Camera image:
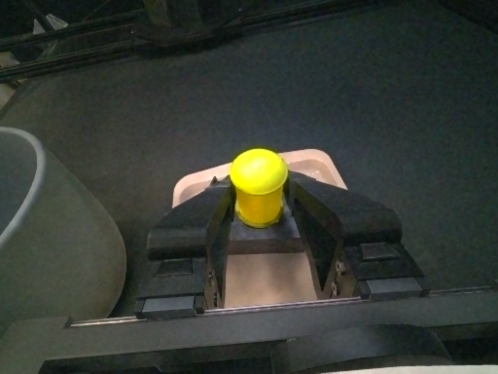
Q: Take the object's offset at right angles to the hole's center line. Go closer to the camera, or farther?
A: Farther.
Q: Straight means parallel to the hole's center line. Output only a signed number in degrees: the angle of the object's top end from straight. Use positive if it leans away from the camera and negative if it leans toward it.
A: -2
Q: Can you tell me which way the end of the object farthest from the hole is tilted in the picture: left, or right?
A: Right
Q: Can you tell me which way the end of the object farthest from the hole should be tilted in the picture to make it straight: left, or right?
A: Left
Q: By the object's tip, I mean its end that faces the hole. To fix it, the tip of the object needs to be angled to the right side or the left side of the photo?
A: It needs to be angled to the right side.
